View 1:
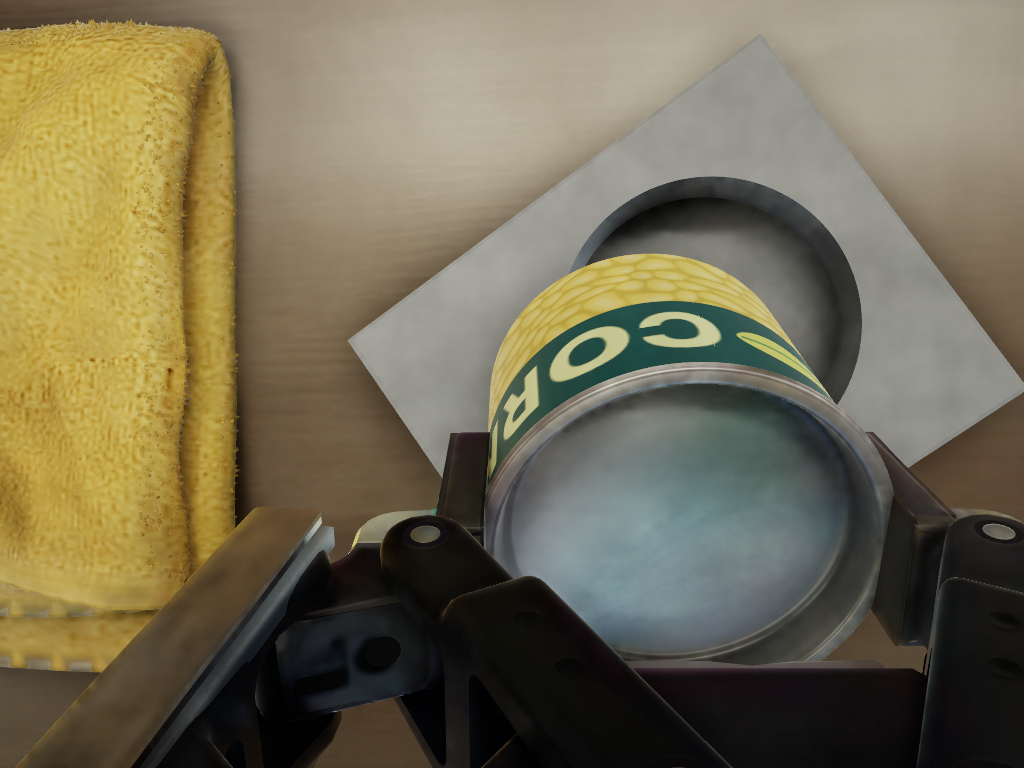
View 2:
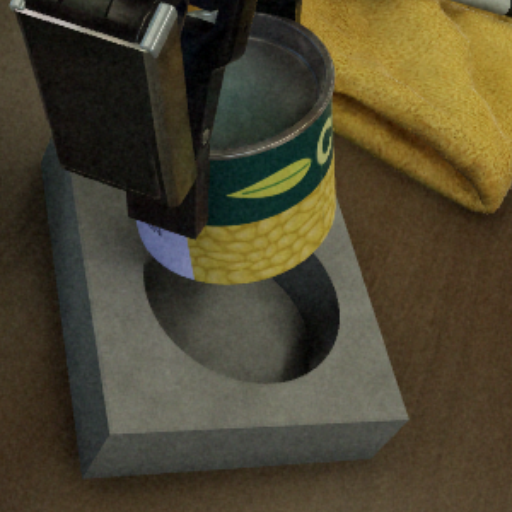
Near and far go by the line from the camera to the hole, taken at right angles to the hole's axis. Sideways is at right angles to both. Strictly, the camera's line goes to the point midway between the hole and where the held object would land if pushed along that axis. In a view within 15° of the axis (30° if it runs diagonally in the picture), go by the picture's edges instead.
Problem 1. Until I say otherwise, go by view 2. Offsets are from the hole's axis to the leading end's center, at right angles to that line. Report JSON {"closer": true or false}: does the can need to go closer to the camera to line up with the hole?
{"closer": true}
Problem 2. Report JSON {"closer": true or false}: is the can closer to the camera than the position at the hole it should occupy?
{"closer": false}
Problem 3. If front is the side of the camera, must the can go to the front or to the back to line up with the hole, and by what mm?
To the front, 14 mm.
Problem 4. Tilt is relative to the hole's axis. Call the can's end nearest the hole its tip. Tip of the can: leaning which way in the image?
Right
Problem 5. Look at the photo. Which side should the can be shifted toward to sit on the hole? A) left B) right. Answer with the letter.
B
